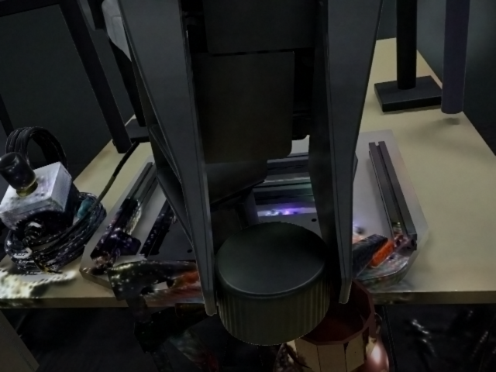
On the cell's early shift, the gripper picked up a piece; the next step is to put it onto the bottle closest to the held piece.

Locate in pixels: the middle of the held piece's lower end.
(275, 302)

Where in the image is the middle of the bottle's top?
(326, 306)

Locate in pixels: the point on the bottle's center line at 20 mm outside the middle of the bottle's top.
(321, 265)

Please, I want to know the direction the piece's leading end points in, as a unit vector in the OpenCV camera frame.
[0.06, 0.87, 0.48]

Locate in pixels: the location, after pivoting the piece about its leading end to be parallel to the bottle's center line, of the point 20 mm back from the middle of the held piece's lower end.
(265, 258)

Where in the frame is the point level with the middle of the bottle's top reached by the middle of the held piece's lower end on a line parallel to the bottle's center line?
(280, 325)

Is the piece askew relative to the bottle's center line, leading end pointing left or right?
left

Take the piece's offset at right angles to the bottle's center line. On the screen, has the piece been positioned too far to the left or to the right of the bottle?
It has been positioned too far to the left.

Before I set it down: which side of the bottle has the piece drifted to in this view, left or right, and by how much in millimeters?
Left, 18 millimeters

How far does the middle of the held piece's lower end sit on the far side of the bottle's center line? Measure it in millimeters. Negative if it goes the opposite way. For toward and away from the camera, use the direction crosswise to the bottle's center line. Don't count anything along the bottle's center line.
-6

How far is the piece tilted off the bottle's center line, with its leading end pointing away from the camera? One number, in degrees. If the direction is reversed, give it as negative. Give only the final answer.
-2
